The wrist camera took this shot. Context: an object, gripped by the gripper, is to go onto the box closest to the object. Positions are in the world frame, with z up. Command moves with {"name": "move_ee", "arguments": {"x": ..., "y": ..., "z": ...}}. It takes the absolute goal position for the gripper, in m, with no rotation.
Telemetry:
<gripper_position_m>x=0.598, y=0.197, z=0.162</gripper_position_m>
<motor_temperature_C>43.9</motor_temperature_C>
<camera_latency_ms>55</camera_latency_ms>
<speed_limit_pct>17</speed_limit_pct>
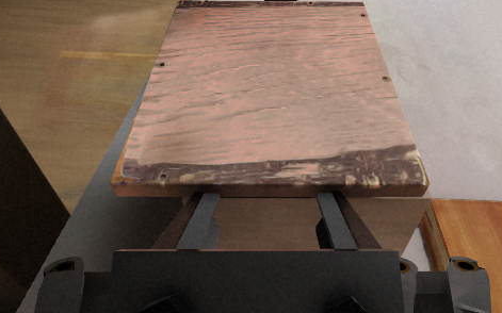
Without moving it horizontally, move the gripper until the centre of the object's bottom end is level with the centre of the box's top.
{"name": "move_ee", "arguments": {"x": 0.598, "y": 0.197, "z": 0.124}}
